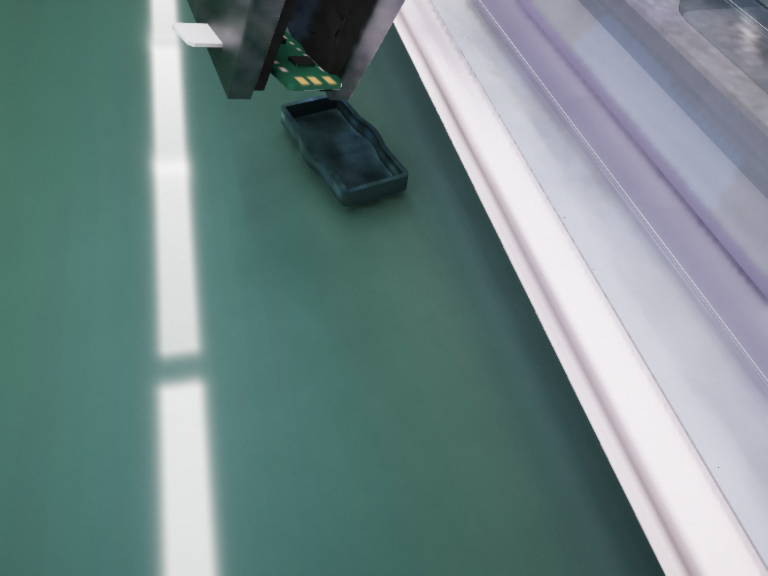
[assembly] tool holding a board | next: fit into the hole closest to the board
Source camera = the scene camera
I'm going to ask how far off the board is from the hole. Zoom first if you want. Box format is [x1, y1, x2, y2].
[40, 0, 450, 410]
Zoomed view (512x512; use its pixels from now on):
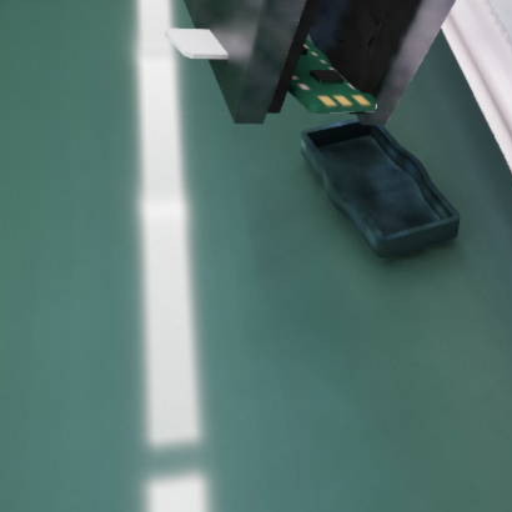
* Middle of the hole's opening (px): [377, 173]
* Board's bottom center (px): [293, 65]
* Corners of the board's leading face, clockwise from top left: [213, 21], [278, 24], [379, 111], [311, 113]
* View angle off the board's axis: 69°
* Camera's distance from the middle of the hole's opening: 14.7 cm
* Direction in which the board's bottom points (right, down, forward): [-0.27, 0.75, 0.60]
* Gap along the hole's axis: 23.9 mm
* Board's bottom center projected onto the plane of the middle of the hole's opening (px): [300, 199]

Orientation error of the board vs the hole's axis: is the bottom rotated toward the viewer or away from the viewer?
Toward

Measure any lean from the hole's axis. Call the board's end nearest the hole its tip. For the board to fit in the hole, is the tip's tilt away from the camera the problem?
No

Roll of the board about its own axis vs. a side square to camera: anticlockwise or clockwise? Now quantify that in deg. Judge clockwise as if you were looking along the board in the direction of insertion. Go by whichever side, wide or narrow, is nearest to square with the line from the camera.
34° anticlockwise

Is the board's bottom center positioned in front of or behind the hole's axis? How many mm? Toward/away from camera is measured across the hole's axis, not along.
7.6 mm in front

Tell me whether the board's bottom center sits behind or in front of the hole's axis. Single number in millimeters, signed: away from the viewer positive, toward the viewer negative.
-7.6

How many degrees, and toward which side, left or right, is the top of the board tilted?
12 degrees, right

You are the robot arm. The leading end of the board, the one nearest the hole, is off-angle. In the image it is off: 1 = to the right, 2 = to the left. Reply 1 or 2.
2
